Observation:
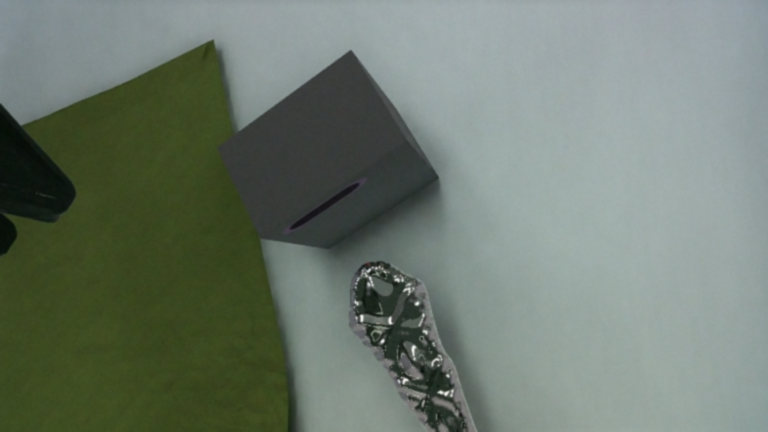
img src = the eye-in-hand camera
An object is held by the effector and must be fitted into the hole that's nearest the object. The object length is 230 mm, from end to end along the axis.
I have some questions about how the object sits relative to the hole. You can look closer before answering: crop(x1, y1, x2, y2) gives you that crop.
crop(200, 92, 540, 432)
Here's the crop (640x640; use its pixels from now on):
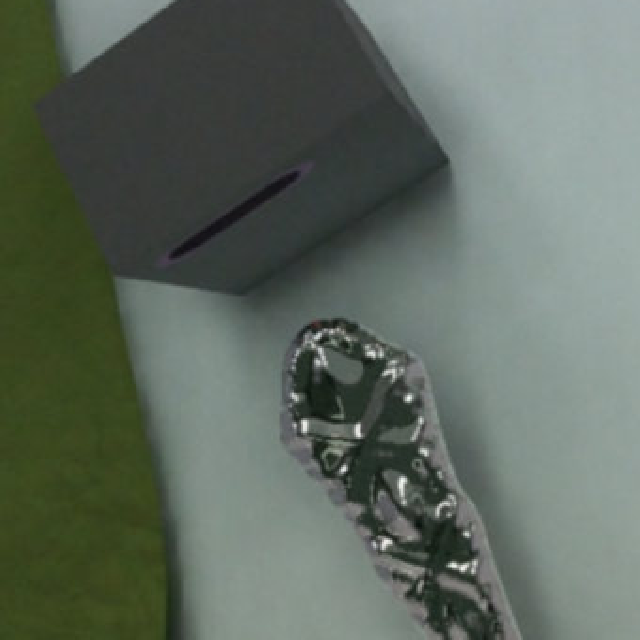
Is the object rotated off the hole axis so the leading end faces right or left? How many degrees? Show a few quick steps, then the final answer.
Leading end at [307, 325]
30 mm back along its center line: [403, 496]
If it were straight, that would be at [400, 498]
The difference has a component of 3.5 px right
At about 6.65 px/mm, that's 3.5 / 6.65 = 0.5 mm
Its back end leans asin(0.5 / 30) = 1° that way, so its leading end points left
Answer: Left, 1 deg
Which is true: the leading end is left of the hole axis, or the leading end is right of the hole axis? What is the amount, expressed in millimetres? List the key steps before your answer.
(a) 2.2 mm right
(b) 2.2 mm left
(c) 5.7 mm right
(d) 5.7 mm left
Leading end at [307, 325], hole at [233, 216]
Gap along the axis ≈ 22.2 mm
Pushed straight in, it lands at [245, 210]
Its miss has a component of 13.3 px right
Scale that way ≈ 6.05 px/mm
Offset = 13.3 / 6.05 = 2.2 mm
Answer: a
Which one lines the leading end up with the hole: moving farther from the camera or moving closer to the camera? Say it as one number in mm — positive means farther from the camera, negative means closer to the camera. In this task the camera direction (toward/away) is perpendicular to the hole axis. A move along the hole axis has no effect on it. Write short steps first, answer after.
Leading end at [307, 325], hole at [233, 216]
Gap along the axis ≈ 22.2 mm
Pushed straight in, it lands at [245, 210]
Its miss has a component of 0.4 px farther from the camera
Scale that way ≈ 2.05 px/mm
Offset = 0.4 / 2.05 = 0.2 mm
Answer: -0.2
